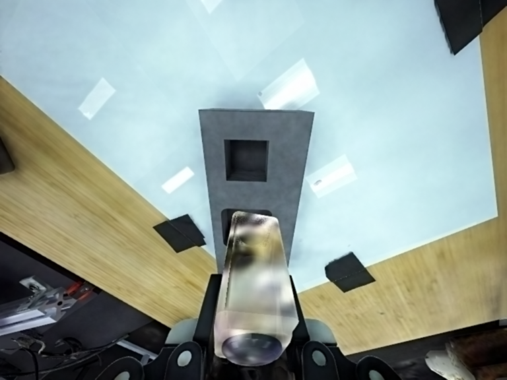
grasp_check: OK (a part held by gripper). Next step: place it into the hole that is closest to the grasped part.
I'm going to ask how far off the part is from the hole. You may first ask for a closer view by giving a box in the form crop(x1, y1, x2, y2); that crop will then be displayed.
crop(160, 150, 390, 380)
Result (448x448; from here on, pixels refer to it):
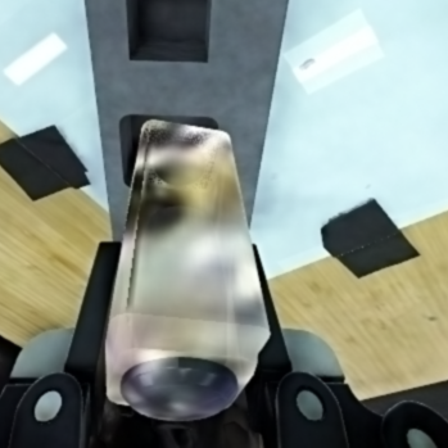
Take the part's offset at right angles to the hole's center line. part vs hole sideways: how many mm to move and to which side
5.2 mm, left
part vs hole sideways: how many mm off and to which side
5.2 mm, right
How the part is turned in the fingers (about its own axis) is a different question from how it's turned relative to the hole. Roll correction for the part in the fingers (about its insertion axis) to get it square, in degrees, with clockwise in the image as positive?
-10°
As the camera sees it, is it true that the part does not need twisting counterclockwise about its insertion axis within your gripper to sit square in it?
No
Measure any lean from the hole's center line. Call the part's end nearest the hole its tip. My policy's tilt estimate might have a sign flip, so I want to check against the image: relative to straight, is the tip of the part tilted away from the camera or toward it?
The tip is tilted toward the camera.
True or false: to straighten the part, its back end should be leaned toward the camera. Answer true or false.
true
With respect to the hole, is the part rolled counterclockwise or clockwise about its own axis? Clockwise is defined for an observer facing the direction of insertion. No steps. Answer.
Clockwise
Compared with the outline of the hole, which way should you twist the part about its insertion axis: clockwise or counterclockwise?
Twist it counterclockwise.
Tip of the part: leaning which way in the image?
Left
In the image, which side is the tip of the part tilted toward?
Left
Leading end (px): (179, 157)
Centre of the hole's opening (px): (168, 155)
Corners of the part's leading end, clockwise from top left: (144, 116), (232, 131), (210, 192), (131, 181)
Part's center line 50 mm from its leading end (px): (179, 268)
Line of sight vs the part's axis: 43 degrees
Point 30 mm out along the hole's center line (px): (163, 208)
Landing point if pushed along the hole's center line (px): (180, 153)
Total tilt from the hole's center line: 2 degrees
